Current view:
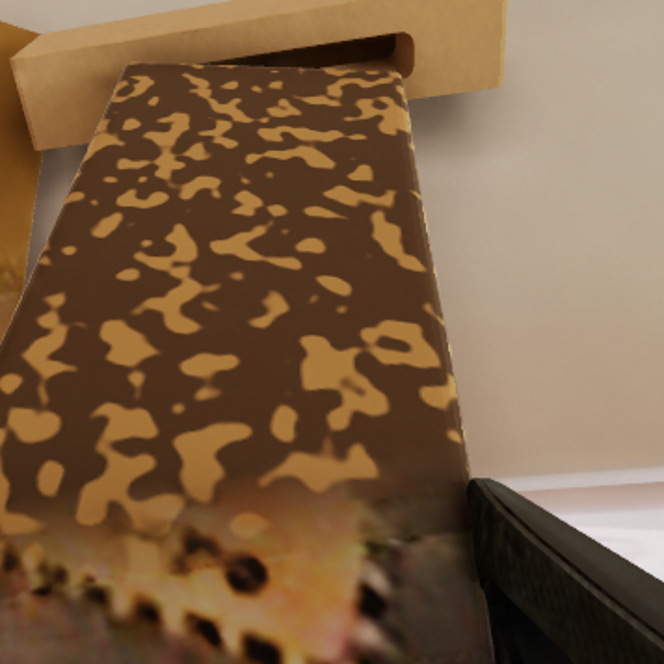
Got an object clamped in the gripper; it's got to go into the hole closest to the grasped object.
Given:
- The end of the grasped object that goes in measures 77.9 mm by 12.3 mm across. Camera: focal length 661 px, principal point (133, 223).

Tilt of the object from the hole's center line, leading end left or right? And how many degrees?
7.1° right
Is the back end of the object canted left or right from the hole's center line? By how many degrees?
7.1° left
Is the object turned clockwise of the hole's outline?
Yes.
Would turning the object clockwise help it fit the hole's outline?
No.
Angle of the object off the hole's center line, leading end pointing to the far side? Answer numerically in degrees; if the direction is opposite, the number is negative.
-13.5
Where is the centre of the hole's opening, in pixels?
(270, 75)
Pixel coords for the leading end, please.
(257, 80)
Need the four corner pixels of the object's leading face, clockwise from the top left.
(127, 59), (401, 69), (394, 103), (130, 91)
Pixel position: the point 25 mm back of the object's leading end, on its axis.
(250, 129)
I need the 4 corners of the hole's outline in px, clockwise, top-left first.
(134, 73), (414, 29), (414, 78), (143, 117)
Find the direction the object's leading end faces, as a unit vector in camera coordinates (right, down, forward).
[0.22, -0.66, 0.72]
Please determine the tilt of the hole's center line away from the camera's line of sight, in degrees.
15.3
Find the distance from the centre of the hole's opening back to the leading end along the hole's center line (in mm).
5.0
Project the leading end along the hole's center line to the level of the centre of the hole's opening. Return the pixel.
(257, 76)
